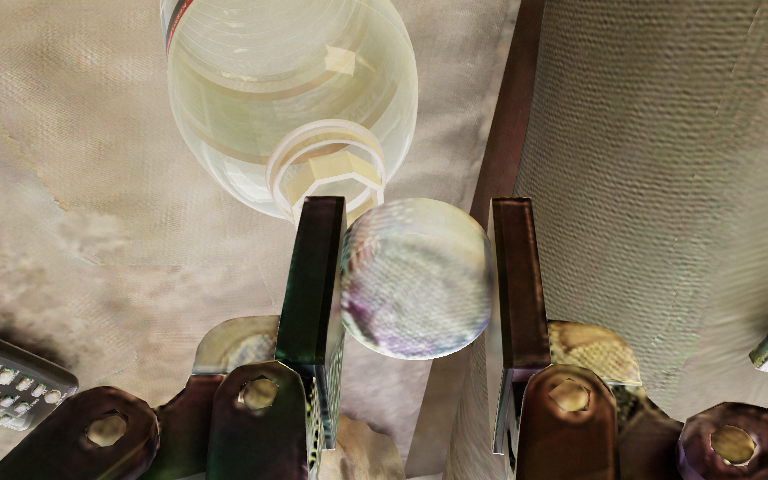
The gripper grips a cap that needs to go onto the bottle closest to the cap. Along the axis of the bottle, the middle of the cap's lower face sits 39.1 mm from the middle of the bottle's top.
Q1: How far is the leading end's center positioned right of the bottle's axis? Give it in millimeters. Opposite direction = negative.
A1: 10.0

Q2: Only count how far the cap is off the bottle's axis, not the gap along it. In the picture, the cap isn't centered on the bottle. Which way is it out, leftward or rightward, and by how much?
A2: Rightward, 10.0 mm

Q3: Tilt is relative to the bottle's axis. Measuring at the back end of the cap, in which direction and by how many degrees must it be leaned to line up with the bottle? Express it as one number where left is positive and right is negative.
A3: -14°

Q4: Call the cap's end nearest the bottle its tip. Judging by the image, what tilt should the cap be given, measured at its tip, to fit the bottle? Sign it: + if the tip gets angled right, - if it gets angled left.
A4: -14°
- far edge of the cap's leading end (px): (431,323)
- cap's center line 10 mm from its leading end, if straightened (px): (433,306)
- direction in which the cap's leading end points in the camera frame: [0.04, -0.57, 0.82]
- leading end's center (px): (415,264)

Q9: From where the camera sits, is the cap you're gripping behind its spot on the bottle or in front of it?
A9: In front
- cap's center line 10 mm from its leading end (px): (414,300)
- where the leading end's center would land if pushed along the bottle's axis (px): (360,132)
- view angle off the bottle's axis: 43°
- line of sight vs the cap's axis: 36°
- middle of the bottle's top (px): (339,211)

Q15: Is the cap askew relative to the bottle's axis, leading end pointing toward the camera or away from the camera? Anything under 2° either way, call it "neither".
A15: away

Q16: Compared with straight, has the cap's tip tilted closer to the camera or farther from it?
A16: Farther from the camera.
